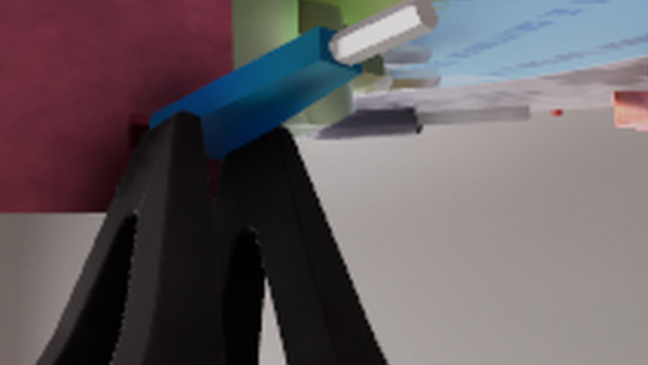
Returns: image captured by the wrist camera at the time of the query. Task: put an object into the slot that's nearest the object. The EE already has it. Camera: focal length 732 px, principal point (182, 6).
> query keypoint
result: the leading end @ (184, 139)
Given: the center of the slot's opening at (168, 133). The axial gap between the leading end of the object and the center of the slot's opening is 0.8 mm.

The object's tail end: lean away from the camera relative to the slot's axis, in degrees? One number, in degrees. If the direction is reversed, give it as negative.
5

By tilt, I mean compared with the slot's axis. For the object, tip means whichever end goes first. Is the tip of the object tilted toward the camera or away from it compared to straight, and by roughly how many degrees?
Toward the camera, 5°

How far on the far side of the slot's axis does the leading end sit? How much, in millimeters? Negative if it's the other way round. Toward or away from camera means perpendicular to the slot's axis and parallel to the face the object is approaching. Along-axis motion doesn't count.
2.4
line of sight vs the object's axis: 35°
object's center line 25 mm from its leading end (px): (274, 89)

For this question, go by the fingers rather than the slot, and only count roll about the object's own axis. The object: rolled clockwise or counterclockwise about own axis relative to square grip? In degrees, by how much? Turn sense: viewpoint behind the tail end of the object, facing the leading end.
1° counterclockwise

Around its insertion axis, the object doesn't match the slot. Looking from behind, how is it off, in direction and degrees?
Clockwise by 12°

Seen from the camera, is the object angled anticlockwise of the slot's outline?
No
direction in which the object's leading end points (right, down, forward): [-0.50, 0.42, 0.76]
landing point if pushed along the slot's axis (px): (182, 139)

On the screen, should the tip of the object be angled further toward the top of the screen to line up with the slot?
Yes

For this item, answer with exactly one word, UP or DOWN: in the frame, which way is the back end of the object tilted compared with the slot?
UP
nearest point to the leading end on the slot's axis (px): (170, 132)
